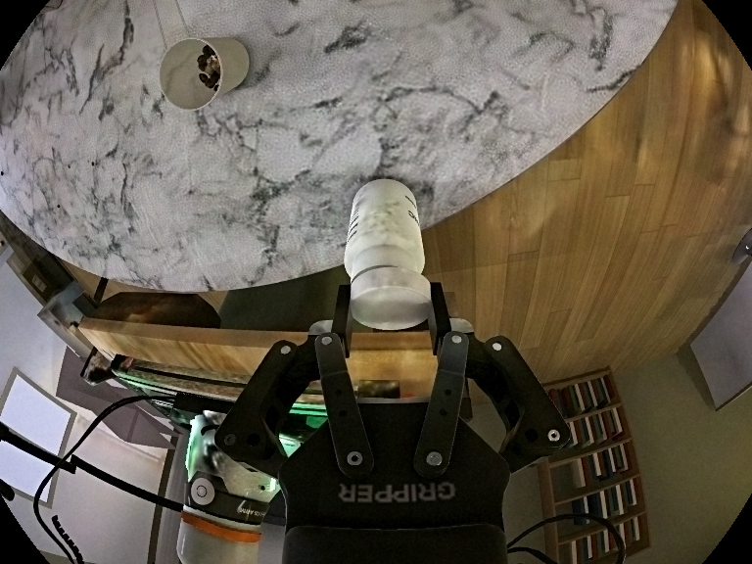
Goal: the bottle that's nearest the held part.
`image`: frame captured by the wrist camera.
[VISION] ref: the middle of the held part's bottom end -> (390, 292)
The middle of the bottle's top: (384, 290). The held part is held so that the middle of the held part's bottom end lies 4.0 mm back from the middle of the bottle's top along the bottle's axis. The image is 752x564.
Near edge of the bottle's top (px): (384, 264)
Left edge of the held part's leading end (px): (350, 292)
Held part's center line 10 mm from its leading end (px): (390, 307)
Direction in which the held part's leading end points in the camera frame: [0.02, -0.81, 0.59]
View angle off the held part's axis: 56°
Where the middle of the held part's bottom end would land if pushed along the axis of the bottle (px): (390, 287)

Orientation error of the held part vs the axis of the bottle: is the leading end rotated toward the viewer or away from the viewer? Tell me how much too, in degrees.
8° toward

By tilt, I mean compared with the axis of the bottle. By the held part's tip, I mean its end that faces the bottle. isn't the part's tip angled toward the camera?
yes

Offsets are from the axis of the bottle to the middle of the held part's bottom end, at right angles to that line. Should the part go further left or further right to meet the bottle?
left

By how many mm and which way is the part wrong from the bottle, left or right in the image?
4 mm right

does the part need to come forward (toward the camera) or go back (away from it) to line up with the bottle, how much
back, 3 mm

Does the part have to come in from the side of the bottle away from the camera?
No
